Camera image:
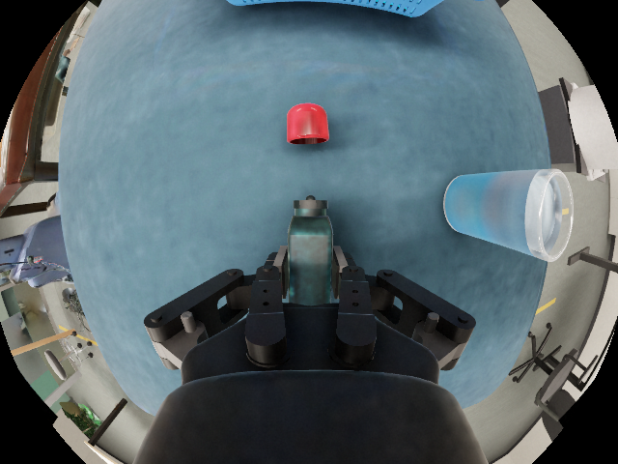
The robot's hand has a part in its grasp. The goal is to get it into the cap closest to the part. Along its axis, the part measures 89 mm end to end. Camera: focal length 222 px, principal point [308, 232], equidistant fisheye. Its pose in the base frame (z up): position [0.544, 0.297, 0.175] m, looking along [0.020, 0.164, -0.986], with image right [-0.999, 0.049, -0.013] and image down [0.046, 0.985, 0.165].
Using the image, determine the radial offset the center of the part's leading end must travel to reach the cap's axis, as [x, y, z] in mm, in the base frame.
[-0.1, -0.2, -3.1]
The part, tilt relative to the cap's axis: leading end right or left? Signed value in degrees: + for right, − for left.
3
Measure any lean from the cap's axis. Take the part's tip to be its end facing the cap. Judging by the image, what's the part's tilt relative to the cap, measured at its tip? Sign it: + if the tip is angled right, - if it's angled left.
3°
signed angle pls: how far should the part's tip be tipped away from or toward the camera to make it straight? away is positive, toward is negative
-7°
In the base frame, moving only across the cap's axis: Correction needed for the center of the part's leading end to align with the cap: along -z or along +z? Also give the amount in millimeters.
Can't tell exactly from this view: probably between 11.0 mm -z and 6.0 mm +z. A closer look or another angle would help.
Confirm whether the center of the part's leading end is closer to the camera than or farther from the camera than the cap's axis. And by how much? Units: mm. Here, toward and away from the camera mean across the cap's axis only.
Unclear from this view: probably between 16.0 mm closer and 0.0 mm. A closer look or another angle would help.
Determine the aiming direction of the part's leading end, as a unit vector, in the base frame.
[-0.05, -1.00, -0.05]
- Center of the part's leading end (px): [310, 194]
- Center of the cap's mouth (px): [308, 141]
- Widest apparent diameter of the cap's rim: 36 px
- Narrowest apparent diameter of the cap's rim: 6 px
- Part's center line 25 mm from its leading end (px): [310, 232]
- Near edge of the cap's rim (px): [308, 137]
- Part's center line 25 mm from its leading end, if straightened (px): [312, 231]
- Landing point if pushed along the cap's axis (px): [307, 140]
